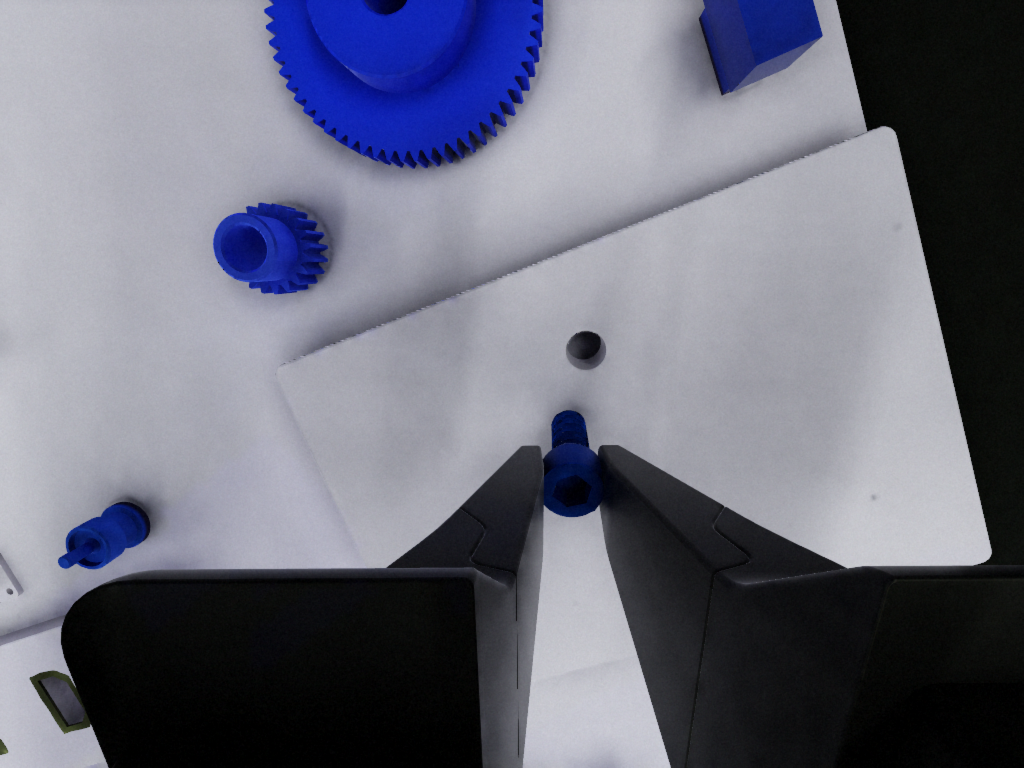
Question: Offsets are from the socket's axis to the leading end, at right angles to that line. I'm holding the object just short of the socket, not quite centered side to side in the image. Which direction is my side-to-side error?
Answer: Leftward.
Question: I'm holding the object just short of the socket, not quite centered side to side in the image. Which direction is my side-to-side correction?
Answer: Rightward.
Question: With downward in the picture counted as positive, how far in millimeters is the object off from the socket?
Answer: +18.0 mm
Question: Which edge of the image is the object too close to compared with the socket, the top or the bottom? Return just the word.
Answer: bottom
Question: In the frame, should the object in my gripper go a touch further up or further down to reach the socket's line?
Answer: up
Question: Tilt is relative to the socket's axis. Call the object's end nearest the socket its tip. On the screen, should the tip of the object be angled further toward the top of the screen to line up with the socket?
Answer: No
